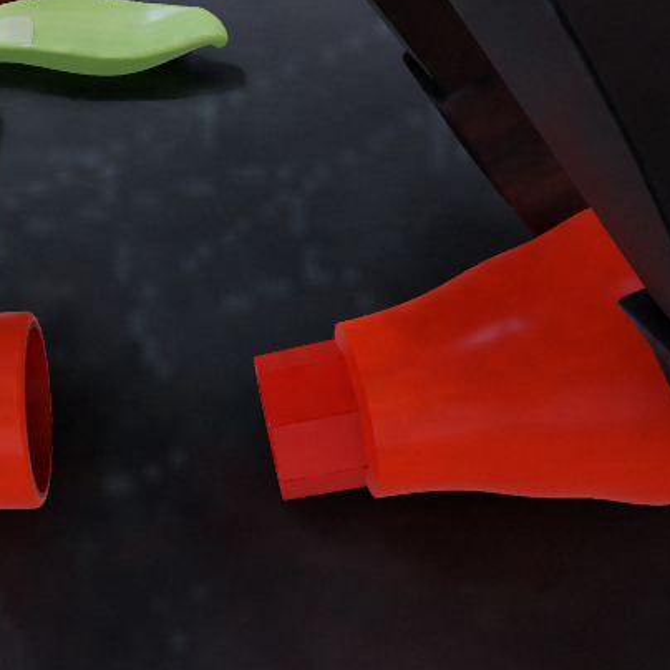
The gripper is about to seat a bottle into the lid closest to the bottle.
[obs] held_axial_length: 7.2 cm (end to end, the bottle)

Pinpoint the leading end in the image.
(267, 428)
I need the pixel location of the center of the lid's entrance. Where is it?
(39, 409)
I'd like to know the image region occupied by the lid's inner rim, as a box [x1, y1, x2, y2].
[25, 325, 50, 492]
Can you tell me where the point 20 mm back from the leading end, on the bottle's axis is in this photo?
(469, 387)
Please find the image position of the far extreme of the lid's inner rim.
(50, 410)
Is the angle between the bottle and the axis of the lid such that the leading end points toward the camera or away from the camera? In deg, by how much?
away, 7 degrees
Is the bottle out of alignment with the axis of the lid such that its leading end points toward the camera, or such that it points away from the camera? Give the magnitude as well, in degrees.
away, 7 degrees
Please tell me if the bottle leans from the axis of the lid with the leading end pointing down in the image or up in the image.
down
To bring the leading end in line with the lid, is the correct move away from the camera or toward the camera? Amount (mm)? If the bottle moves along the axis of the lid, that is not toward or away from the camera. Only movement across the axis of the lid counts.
toward, 7 mm
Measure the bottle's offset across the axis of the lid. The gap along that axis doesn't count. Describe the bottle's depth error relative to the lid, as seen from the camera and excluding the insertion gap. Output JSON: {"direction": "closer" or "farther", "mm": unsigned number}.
{"direction": "farther", "mm": 7}
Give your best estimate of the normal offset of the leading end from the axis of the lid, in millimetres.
8 mm
